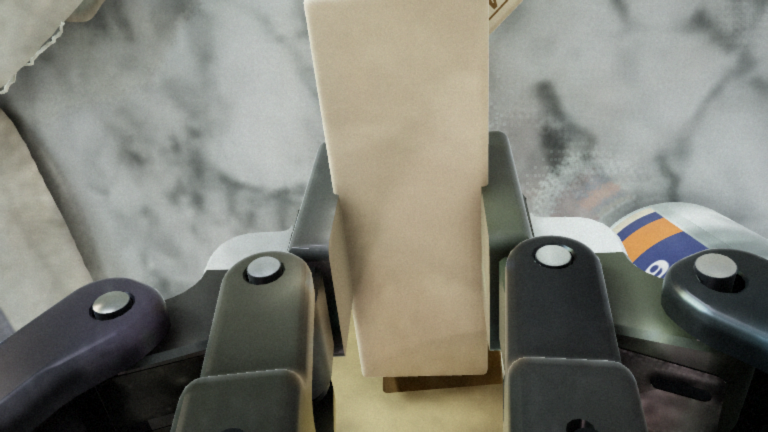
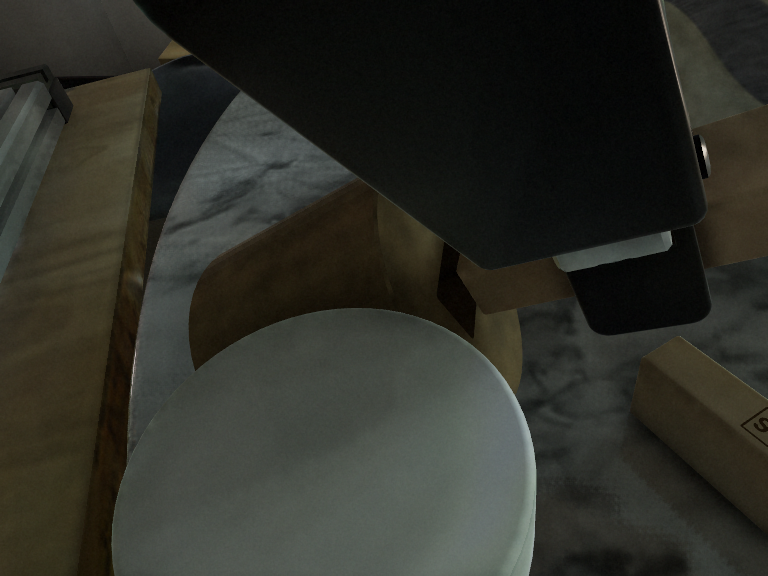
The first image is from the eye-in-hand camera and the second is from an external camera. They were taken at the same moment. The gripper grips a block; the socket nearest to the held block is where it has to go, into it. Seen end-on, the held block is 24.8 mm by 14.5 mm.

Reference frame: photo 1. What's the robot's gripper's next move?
Swing the block's rear end 4.9° left and 4.9° towards the camera, pivoting on its leading end. Move the block 3.4 mm right and 1.3 mm away from the camera. Then slide it straight in.
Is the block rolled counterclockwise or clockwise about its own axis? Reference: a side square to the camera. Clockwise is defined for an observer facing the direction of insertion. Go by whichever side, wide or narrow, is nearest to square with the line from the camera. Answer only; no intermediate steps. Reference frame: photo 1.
clockwise
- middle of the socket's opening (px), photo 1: (442, 358)
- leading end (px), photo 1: (424, 350)
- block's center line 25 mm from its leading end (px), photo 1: (417, 255)
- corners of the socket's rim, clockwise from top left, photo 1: (383, 335), (498, 325), (506, 383), (382, 393)
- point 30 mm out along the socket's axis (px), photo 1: (424, 257)
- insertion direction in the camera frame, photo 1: [0.17, 0.76, 0.63]
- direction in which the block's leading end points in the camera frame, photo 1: [0.09, 0.82, 0.57]
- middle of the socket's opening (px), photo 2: (459, 278)
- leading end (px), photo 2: (476, 256)
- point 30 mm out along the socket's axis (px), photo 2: (587, 228)
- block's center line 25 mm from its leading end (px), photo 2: (588, 226)
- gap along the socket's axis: 5.2 mm
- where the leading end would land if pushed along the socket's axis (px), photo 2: (456, 264)
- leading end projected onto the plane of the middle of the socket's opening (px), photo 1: (427, 366)
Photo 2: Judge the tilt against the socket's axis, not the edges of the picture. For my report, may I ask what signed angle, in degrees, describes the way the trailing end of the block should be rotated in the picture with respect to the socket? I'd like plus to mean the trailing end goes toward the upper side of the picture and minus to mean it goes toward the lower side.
+6.9°
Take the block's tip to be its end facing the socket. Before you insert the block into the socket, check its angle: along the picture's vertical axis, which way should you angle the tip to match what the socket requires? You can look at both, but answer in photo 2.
Down
